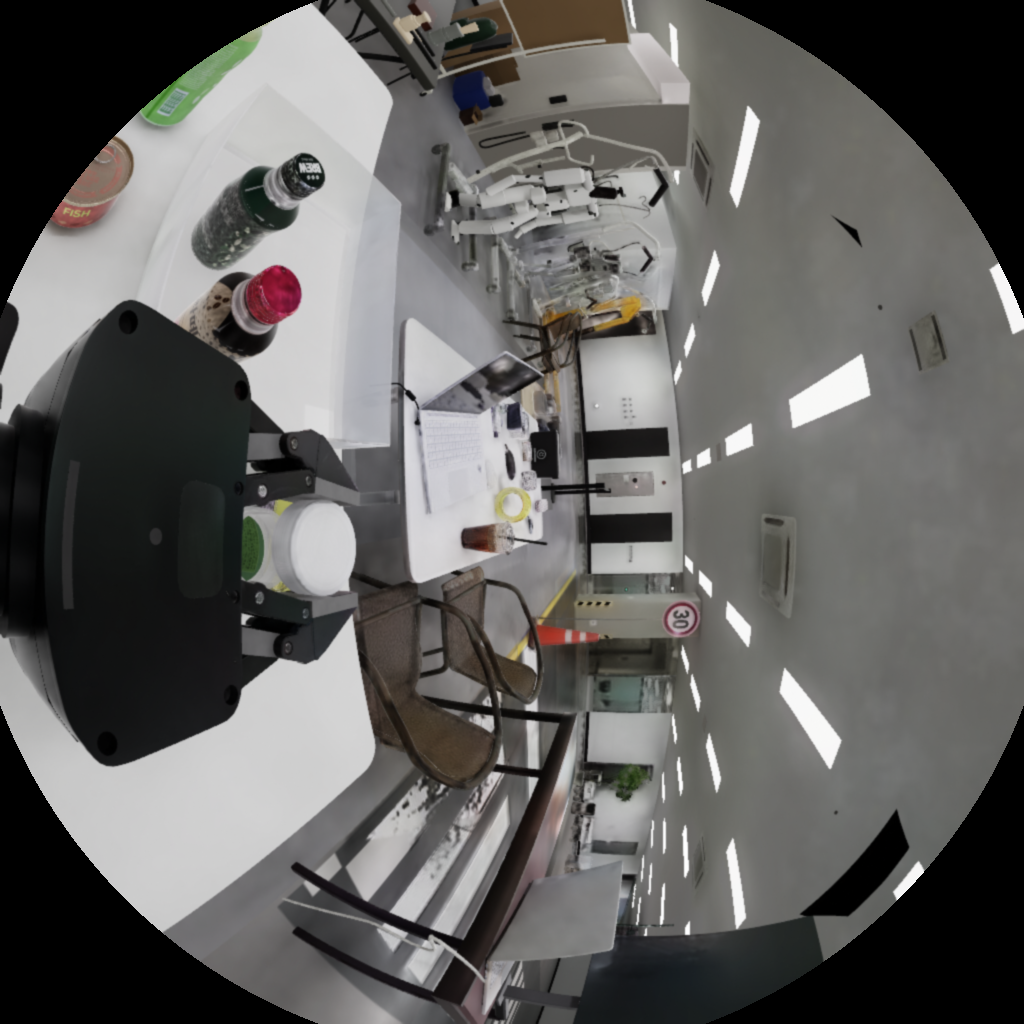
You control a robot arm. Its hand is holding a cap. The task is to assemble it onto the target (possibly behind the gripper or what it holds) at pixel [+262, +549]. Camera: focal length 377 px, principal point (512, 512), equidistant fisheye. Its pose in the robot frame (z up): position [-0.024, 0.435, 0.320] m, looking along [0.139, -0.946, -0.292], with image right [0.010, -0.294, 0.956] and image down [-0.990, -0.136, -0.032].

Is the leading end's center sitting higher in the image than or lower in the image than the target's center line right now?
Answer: Higher
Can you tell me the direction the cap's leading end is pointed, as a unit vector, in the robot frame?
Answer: [0.00, 0.01, -1.00]
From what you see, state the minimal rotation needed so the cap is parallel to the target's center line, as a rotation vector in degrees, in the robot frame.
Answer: [-1, 0, 0]
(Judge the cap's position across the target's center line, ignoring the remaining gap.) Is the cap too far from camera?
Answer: Yes
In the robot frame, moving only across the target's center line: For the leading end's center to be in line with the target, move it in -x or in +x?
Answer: -x
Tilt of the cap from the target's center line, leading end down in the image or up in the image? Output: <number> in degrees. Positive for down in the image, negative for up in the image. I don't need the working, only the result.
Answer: -0.3
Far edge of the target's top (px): (292, 550)
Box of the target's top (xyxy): [228, 507, 292, 590]
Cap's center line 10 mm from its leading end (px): (323, 548)
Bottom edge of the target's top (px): (262, 590)
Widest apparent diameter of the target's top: 83 px
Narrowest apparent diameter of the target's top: 63 px
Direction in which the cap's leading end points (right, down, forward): [-0.96, 0.03, 0.28]
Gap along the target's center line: 18.2 mm
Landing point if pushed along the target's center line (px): (281, 546)
